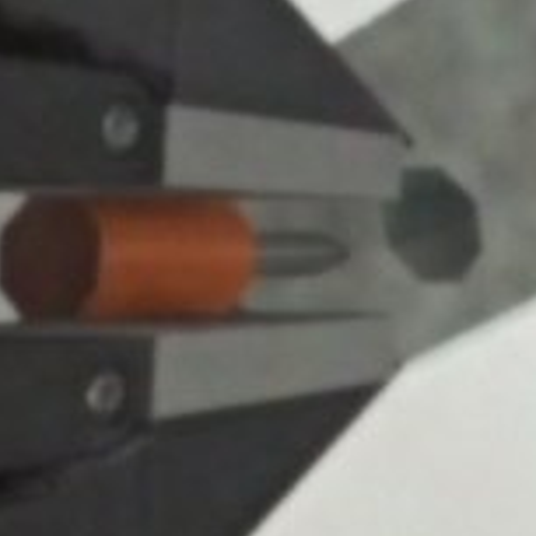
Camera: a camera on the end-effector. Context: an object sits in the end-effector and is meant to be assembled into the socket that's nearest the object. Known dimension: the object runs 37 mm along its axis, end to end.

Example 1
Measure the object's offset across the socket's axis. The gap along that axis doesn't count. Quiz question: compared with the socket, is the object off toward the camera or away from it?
Away from it
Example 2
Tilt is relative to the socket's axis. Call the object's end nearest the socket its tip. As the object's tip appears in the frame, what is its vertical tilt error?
Tip tilted down
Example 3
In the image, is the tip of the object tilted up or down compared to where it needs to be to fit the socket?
down
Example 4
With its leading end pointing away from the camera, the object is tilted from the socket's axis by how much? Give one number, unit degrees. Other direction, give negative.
8.2
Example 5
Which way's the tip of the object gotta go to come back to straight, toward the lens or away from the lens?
Toward
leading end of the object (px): (344,253)
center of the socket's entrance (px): (431,225)
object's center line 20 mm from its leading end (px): (199,255)
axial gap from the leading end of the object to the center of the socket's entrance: 3.8 mm
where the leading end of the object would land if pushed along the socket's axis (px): (370,244)
